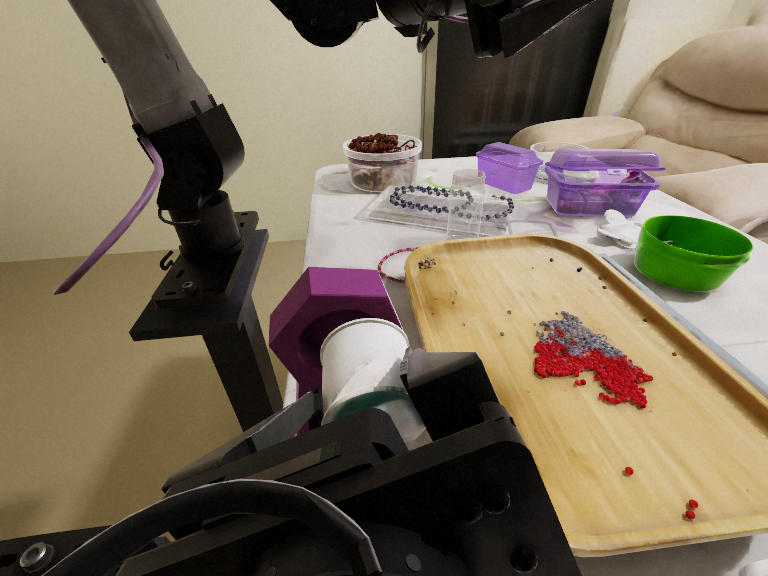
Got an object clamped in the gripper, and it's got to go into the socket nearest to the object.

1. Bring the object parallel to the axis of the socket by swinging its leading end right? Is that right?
No
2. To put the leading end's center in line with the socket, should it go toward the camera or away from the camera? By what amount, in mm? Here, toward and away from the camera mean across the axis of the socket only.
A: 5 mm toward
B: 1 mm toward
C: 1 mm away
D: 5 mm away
D
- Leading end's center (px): (365, 351)
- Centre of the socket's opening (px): (342, 345)
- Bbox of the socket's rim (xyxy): [296, 309, 386, 377]
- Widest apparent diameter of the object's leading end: 89 px
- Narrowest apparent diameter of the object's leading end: 63 px
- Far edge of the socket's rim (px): (349, 375)
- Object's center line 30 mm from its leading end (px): (372, 396)
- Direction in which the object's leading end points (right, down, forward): [-0.15, -0.58, 0.80]
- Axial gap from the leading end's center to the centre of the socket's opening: 14 mm
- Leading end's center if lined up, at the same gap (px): (345, 362)
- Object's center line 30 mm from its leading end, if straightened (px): (376, 395)
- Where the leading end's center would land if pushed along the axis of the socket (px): (360, 334)
